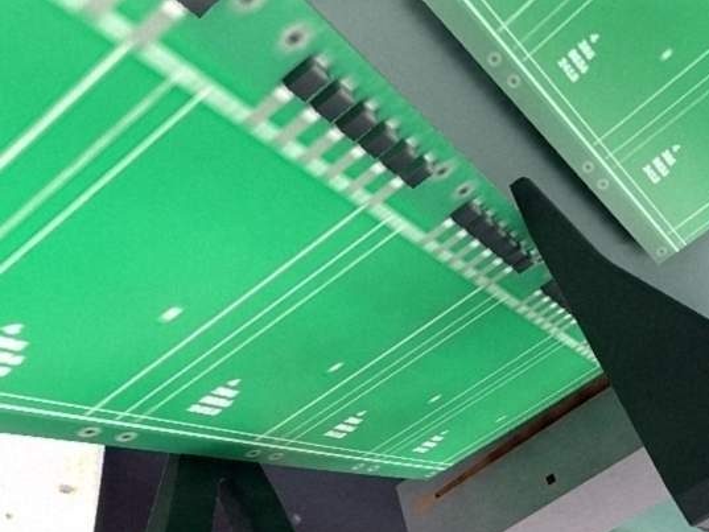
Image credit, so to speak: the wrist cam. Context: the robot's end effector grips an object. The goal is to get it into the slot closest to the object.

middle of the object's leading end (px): [533, 412]
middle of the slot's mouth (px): [531, 430]
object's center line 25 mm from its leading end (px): [499, 400]
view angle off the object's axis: 23°
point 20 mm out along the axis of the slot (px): [493, 413]
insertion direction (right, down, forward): [0.57, 0.29, 0.77]
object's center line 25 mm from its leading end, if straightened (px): [483, 389]
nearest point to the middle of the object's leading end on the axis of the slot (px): [521, 425]
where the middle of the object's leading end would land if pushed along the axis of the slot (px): [543, 417]
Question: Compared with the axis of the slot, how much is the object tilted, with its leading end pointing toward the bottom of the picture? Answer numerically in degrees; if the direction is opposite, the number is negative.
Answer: -2
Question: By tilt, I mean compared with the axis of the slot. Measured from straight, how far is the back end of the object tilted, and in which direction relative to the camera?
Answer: 14°, toward the camera
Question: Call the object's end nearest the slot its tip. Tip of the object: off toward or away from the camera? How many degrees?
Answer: Away, 14°
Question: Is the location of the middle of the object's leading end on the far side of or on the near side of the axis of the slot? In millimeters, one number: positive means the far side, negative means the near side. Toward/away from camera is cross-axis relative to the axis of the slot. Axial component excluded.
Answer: -2
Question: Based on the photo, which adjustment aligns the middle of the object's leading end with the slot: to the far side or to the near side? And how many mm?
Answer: 2 mm to the far side
